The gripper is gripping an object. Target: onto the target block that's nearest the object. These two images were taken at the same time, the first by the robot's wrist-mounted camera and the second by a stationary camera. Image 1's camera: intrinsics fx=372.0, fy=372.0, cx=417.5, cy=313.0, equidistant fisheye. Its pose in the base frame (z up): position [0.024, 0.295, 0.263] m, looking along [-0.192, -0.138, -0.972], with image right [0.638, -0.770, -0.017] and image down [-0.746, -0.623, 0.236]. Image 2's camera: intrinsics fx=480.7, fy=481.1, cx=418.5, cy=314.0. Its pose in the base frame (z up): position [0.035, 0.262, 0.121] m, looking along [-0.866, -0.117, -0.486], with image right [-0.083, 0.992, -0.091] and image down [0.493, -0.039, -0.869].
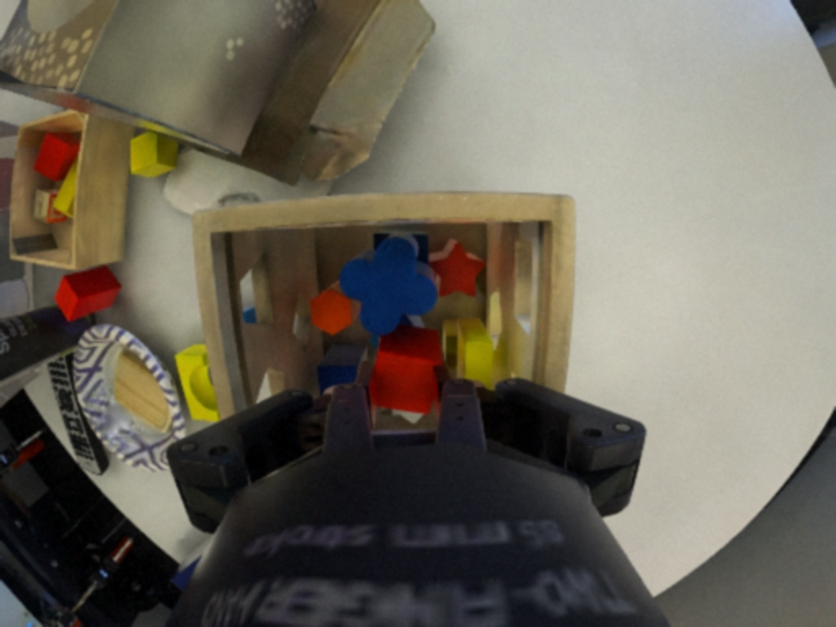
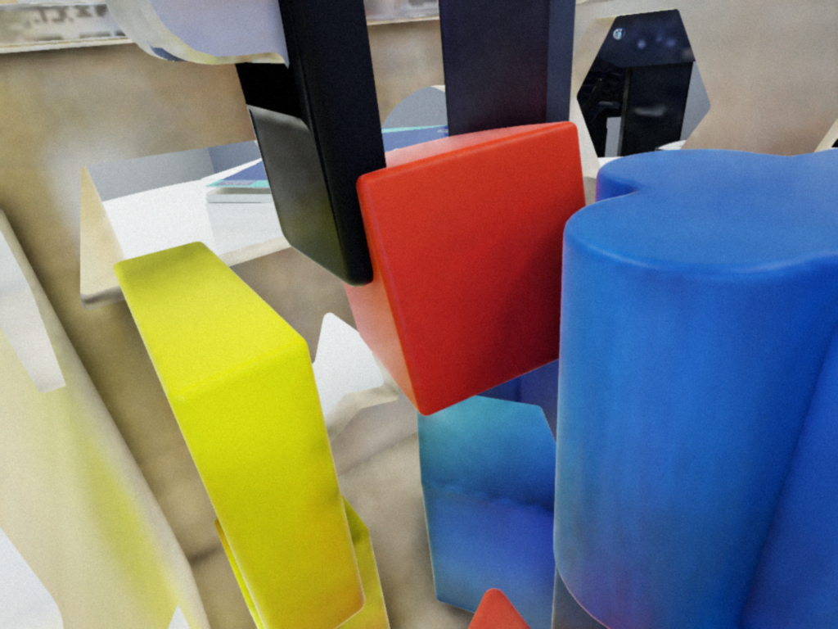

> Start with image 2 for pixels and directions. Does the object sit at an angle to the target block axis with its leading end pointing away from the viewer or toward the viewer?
toward

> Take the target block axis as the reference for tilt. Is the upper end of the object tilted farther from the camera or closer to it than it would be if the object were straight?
farther

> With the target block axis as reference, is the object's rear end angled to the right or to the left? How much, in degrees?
7 degrees left

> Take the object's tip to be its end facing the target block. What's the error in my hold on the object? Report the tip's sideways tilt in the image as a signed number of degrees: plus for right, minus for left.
7°

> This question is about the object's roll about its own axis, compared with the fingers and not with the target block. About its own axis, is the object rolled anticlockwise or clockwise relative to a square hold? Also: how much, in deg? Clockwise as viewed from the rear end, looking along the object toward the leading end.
13 degrees clockwise

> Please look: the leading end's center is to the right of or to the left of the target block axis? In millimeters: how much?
2 mm left

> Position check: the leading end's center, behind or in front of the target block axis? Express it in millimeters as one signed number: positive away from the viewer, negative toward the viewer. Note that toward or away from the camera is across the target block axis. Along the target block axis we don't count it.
-8

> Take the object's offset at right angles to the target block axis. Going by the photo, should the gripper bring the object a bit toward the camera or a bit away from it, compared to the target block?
A bit away from the camera, 8 mm.
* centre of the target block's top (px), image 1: (397, 342)
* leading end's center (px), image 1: (405, 351)
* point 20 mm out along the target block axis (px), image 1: (394, 353)
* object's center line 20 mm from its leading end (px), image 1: (406, 369)
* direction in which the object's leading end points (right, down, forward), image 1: [-0.04, -0.35, 0.94]
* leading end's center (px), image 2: (467, 339)
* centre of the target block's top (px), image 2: (483, 439)
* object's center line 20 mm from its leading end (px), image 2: (445, 223)
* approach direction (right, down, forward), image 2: [0.09, 0.87, 0.49]
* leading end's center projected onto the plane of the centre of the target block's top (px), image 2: (473, 468)
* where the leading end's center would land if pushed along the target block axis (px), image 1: (408, 334)
